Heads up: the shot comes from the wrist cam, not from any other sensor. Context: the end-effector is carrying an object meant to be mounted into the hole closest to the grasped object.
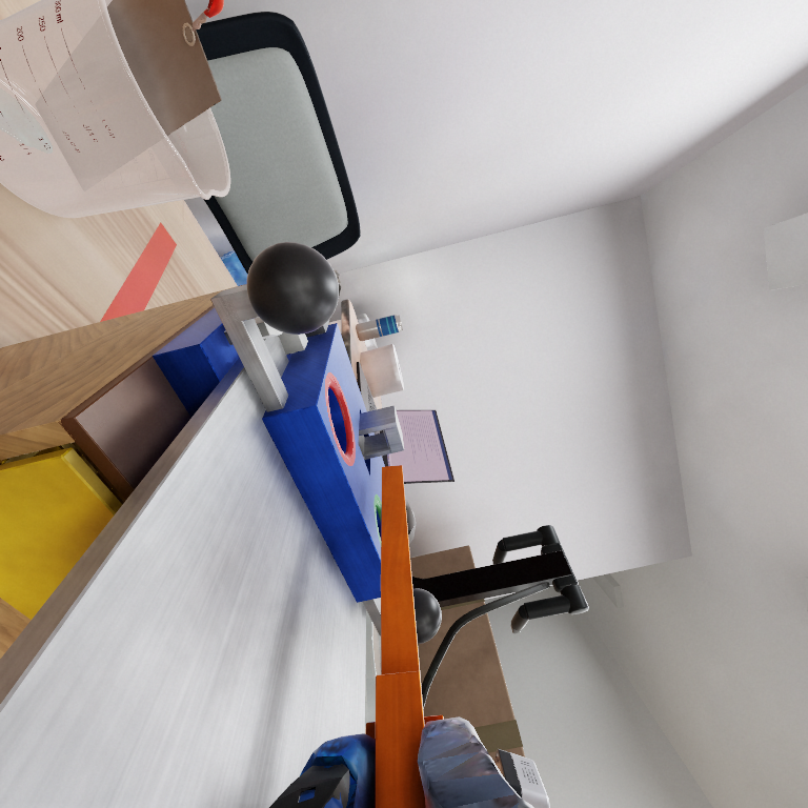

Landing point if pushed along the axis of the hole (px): (390, 440)
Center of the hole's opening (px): (373, 442)
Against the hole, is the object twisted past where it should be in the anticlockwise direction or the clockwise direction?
clockwise
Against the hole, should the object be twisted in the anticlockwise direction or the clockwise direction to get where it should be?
anticlockwise
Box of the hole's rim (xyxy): [357, 430, 388, 454]
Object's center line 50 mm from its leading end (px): (398, 591)
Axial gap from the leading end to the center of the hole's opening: 19.7 mm
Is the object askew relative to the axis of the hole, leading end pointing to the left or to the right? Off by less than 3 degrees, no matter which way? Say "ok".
ok
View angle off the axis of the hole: 36.2 degrees
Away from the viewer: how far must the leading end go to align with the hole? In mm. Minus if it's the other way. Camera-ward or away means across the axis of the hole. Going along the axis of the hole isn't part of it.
+0.7
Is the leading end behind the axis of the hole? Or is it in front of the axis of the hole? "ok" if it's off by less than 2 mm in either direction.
ok
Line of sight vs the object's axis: 40.3 degrees
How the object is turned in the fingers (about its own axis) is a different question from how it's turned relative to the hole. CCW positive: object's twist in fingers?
-8.0°
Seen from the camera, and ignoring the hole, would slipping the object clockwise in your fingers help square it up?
No
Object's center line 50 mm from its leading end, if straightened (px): (401, 591)
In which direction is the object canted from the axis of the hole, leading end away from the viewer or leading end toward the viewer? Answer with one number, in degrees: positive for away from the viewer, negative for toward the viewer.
+0.2
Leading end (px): (392, 470)
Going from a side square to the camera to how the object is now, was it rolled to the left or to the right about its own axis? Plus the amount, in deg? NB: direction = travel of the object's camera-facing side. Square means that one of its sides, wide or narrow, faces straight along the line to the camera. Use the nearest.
Left, 2.5 degrees
